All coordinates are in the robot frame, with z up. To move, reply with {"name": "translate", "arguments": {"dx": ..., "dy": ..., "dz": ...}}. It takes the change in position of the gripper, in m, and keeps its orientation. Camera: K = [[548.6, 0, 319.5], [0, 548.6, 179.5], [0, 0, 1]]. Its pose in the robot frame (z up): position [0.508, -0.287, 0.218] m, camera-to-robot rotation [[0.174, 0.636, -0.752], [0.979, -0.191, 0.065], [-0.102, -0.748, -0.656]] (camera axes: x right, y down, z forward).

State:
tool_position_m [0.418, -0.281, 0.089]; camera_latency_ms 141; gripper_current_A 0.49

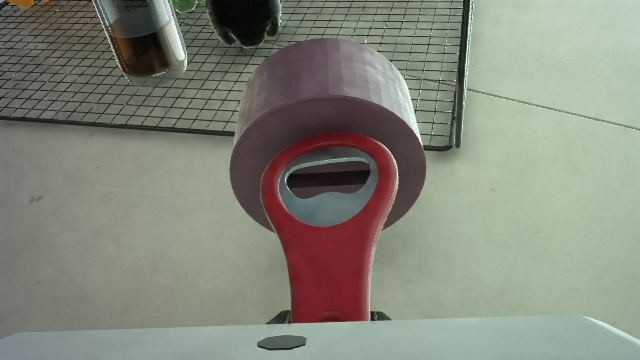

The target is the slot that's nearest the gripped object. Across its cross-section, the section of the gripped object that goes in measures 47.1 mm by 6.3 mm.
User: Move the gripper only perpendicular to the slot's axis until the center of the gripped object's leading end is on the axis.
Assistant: {"name": "translate", "arguments": {"dx": 0.000, "dy": -0.002, "dz": -0.022}}

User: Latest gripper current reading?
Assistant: 0.49 A

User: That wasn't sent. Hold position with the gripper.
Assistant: {"name": "translate", "arguments": {"dx": 0.000, "dy": 0.000, "dz": 0.000}}
